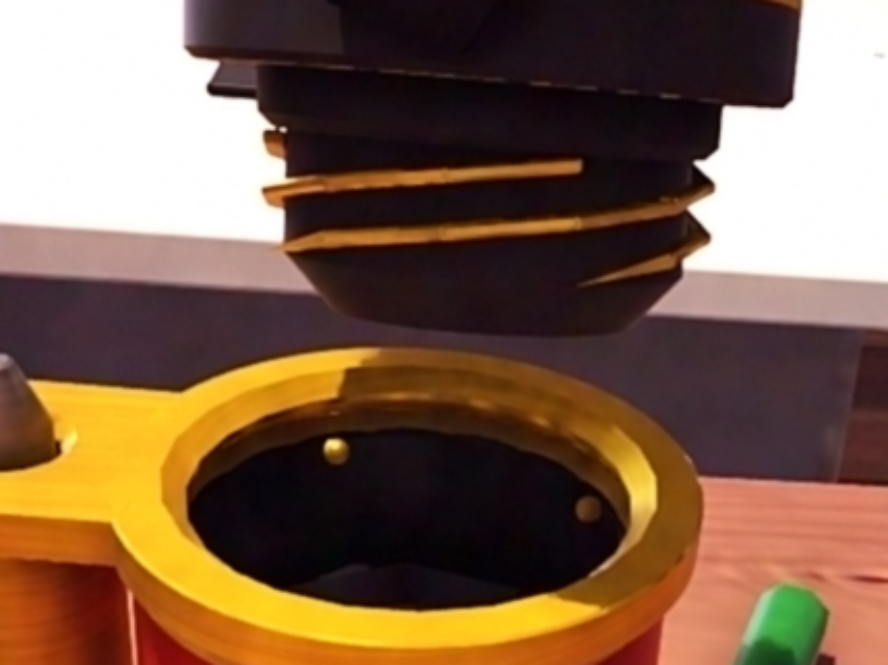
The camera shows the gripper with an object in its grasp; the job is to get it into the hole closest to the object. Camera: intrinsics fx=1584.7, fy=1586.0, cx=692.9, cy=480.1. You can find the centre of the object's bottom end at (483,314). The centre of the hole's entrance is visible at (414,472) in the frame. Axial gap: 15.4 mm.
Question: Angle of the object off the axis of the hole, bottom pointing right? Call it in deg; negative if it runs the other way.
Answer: 0
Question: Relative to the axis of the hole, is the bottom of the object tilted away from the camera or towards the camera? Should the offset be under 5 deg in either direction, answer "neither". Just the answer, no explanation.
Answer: Towards
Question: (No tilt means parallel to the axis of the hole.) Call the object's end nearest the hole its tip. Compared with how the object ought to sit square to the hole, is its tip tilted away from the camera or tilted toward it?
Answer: Toward it
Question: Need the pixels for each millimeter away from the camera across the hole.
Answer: 5.4
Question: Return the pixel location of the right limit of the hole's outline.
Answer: (650,483)
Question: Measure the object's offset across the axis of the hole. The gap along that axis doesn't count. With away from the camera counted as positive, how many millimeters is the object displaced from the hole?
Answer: 2 mm
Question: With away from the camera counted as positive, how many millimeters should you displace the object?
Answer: -2 mm
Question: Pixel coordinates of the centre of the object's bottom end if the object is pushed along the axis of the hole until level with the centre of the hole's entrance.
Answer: (475,463)
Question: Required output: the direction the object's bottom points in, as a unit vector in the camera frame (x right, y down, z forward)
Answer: [-0.08, 0.97, 0.22]
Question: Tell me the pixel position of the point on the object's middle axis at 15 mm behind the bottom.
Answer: (492,143)
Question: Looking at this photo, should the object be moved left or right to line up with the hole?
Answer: It should be moved left.
